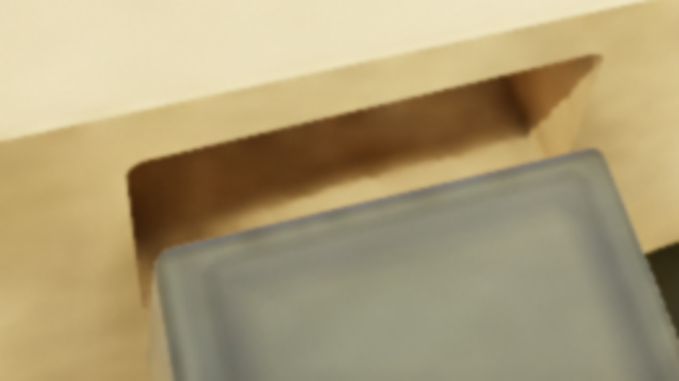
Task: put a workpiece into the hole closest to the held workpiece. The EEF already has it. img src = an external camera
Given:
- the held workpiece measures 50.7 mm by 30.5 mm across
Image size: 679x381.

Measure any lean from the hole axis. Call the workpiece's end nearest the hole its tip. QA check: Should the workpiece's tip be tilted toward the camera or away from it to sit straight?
The tip should be tilted 6° away from the camera.

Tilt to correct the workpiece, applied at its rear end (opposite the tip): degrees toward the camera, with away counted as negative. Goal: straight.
6°

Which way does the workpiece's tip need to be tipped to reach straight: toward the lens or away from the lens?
Away from the lens, by 6°.

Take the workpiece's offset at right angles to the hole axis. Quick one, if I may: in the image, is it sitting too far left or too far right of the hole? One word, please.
left

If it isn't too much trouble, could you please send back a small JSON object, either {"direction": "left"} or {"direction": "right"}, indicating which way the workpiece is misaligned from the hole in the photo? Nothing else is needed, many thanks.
{"direction": "left"}

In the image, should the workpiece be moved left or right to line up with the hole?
Right

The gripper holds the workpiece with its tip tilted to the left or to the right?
The tip is tilted to the right.

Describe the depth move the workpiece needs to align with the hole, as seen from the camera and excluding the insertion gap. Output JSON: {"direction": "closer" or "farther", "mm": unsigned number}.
{"direction": "closer", "mm": 6.5}

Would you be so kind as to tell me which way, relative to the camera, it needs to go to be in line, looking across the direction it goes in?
Toward the camera

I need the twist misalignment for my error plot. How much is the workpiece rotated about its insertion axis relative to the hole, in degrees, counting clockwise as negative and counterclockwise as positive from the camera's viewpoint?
-3°

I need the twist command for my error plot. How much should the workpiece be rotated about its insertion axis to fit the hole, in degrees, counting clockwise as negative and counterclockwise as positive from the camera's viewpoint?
3°
